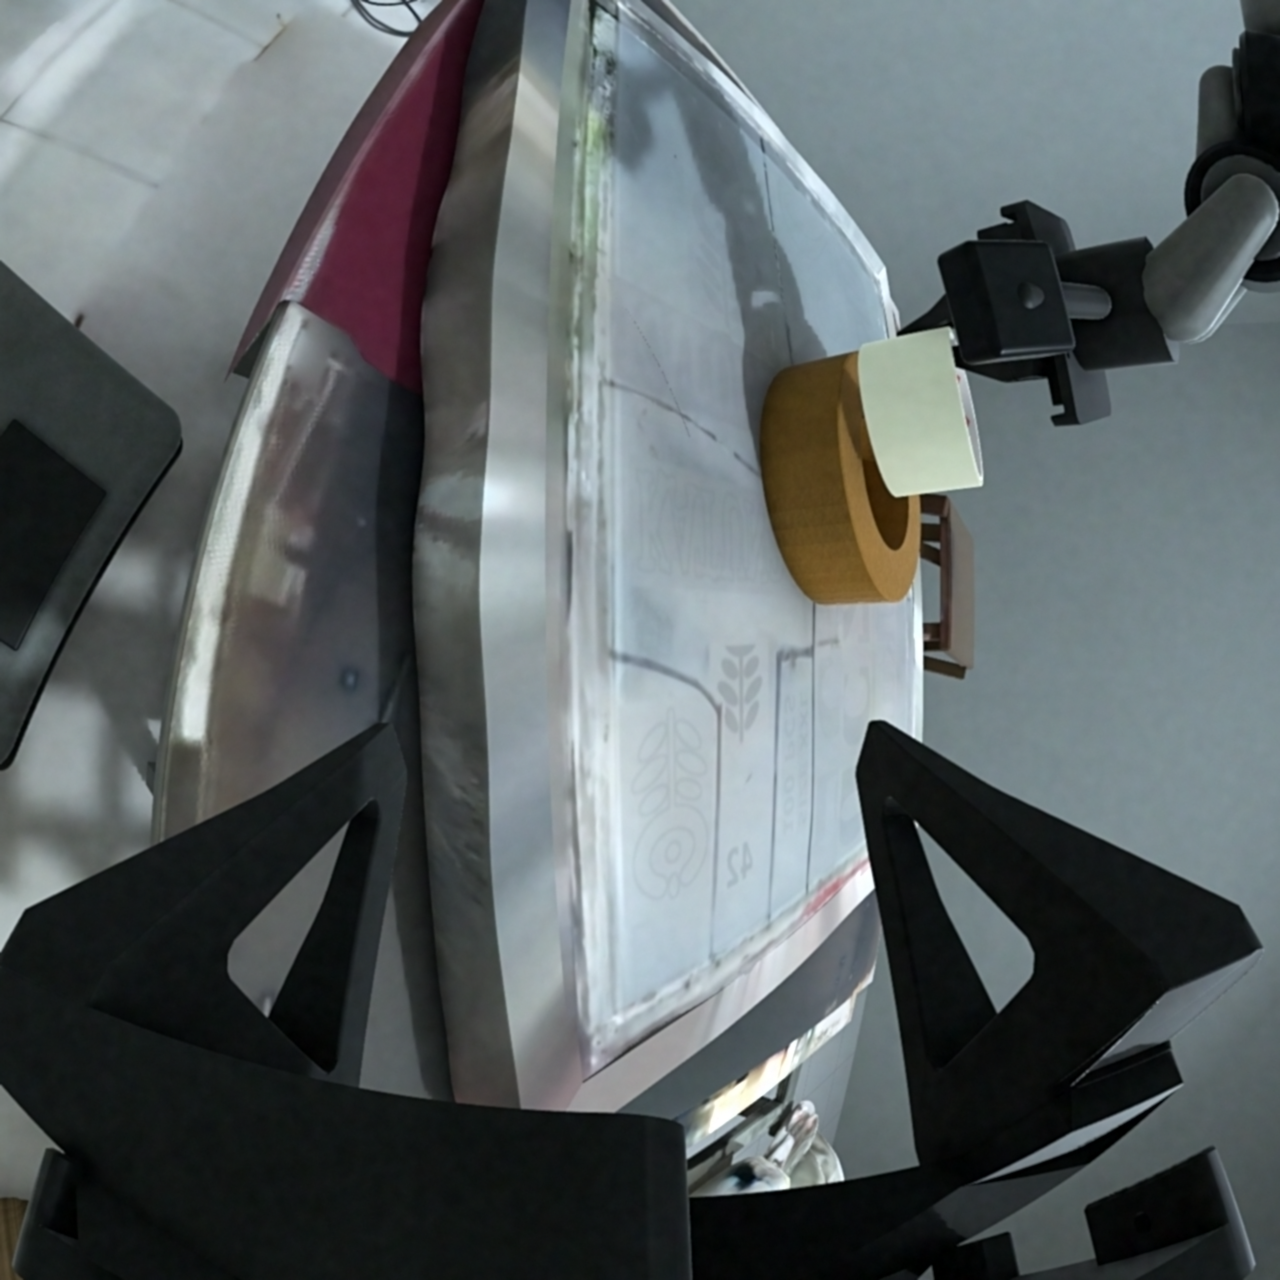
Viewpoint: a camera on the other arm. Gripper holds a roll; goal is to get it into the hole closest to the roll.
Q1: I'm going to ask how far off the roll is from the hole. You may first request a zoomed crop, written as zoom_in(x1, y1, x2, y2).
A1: zoom_in(640, 160, 1120, 640)
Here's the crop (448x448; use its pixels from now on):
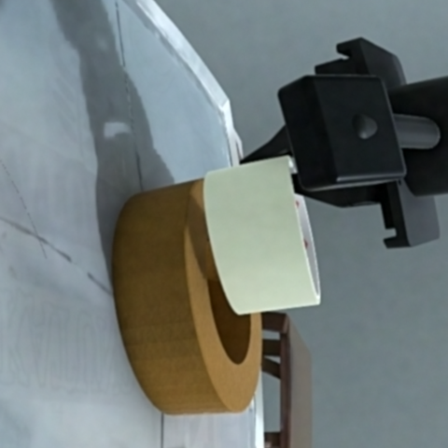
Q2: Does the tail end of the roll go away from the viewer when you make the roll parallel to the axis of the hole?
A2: No
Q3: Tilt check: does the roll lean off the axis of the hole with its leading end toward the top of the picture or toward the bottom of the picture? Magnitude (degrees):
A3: Down, 1°
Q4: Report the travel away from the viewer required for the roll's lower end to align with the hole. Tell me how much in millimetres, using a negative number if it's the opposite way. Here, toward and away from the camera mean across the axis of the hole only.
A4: 15.5
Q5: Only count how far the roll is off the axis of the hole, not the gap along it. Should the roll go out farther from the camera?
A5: Yes
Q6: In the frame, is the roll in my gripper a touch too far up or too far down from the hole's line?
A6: up
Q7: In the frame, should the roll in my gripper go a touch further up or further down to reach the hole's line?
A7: down
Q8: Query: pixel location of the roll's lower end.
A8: (226, 242)
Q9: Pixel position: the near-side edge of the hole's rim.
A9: (209, 300)
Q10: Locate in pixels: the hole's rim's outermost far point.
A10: (247, 289)
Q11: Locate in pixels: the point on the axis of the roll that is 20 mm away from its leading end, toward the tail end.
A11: (259, 237)
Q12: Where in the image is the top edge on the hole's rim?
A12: (218, 224)
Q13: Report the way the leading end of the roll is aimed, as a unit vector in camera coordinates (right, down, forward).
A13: [-0.81, 0.05, 0.58]
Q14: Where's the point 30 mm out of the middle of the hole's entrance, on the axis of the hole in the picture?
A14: (277, 288)
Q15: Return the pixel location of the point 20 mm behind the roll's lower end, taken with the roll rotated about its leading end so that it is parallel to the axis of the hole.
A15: (259, 237)
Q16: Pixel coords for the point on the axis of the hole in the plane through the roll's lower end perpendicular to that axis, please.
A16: (242, 292)
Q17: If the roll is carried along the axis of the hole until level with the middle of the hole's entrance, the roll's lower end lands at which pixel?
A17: (214, 244)
